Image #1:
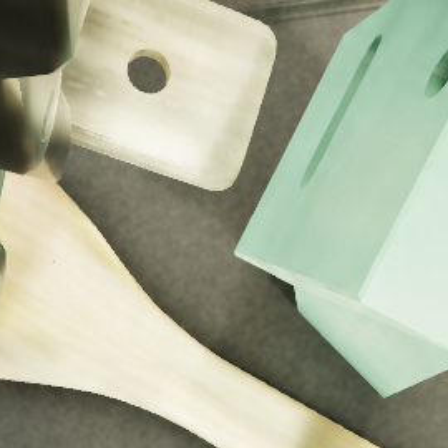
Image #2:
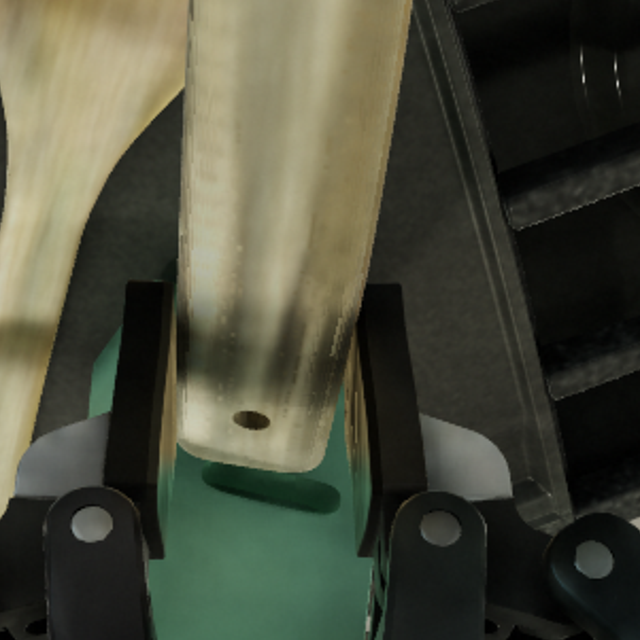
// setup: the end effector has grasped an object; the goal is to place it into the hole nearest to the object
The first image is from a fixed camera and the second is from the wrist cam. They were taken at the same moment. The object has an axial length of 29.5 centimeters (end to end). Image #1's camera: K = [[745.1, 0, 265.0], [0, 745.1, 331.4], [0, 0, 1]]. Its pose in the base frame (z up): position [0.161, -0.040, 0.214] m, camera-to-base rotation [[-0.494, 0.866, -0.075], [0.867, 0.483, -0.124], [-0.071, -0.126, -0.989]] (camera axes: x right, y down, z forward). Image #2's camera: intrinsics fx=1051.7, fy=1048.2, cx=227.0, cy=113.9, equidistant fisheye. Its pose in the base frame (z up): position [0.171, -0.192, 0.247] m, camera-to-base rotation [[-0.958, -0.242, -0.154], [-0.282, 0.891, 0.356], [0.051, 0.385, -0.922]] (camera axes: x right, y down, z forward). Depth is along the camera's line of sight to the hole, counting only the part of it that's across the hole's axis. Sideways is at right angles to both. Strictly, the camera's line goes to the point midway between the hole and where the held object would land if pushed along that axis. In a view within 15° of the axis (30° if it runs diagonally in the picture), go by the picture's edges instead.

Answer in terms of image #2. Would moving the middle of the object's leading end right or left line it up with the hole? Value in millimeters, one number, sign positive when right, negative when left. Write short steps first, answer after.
Leading end at (248, 452), hole at (271, 487)
Gap along the axis ≈ 12.2 mm
Pushed straight in, it lands at (234, 481)
Its miss has a component of 35.7 px left
Scale that way ≈ 5.19 px/mm
Offset = 35.7 / 5.19 = 6.9 mm
Answer: 6.9
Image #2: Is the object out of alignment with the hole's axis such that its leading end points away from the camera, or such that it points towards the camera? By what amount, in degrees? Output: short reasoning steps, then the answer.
Leading end at (248, 452)
50 mm back along its center line: (263, 309)
If it were straight, that would be at (325, 296)
The difference has a component of 35.6 px towards the camera
At about 5.42 px/mm, that's 35.6 / 5.42 = 6.6 mm
Its tail end leans asin(6.6 / 50) = 8° that way, so its leading end points away from the camera
Answer: 8° away
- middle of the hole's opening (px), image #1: (340, 112)
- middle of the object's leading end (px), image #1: (255, 114)
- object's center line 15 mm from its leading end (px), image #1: (164, 80)
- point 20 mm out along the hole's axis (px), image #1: (232, 47)
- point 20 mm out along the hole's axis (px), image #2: (299, 439)
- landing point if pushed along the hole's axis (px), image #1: (320, 152)
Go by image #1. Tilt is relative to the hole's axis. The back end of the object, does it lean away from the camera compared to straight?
No
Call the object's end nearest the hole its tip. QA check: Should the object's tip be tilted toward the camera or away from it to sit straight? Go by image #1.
The tip should be tilted 7° toward the camera.
